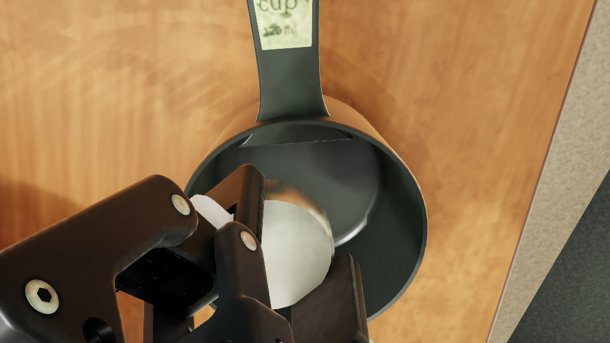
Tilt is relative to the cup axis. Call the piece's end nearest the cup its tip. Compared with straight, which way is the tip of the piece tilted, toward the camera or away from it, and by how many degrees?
Away from the camera, 7°
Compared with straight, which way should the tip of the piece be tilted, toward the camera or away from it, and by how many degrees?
Toward the camera, 7°
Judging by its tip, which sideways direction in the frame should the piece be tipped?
Right
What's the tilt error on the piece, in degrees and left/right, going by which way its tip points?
3° left
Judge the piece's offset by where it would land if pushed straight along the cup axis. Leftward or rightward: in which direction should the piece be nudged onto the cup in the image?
Rightward
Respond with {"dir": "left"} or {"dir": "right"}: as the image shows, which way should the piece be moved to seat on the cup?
{"dir": "right"}
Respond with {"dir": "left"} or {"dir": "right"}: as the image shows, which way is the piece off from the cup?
{"dir": "left"}
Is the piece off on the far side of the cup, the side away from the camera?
No
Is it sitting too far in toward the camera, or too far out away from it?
Too far in toward the camera
